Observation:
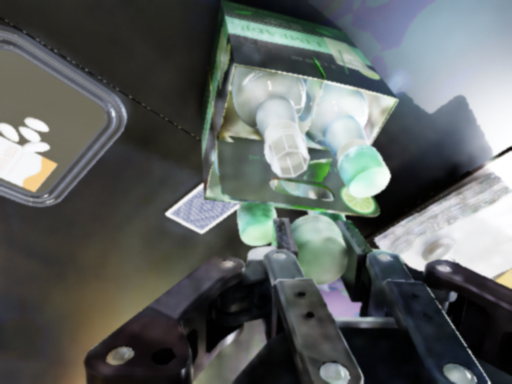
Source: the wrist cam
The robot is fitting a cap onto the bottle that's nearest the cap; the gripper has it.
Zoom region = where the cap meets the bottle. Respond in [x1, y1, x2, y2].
[210, 130, 410, 330]
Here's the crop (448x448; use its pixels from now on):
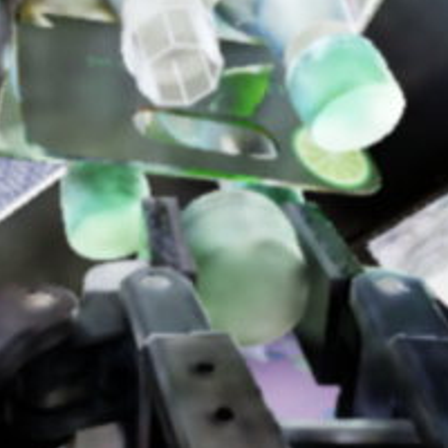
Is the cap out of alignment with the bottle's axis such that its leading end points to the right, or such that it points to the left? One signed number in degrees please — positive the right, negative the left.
0
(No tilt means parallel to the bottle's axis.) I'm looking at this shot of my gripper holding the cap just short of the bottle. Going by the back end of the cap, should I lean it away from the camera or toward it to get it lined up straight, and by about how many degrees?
Away from the camera, 22°
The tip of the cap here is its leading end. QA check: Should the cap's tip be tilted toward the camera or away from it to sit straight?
The tip should be tilted 22° toward the camera.
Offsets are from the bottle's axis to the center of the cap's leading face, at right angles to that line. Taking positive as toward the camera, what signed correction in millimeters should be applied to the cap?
+11.1 mm
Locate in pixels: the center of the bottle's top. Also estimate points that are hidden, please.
(180, 75)
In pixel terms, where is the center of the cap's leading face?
(229, 240)
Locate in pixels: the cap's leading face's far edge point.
(243, 287)
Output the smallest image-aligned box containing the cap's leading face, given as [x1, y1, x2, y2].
[170, 188, 288, 289]
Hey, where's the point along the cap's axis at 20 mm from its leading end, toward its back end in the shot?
(246, 297)
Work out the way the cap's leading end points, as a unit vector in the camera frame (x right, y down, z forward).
[-0.01, -0.42, 0.91]
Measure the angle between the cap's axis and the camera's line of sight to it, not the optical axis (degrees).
33°
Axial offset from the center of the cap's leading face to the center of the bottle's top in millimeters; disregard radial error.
40.9 mm
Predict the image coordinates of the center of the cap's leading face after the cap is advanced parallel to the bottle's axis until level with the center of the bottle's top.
(187, 108)
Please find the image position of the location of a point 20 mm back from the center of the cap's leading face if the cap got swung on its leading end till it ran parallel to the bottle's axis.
(255, 322)
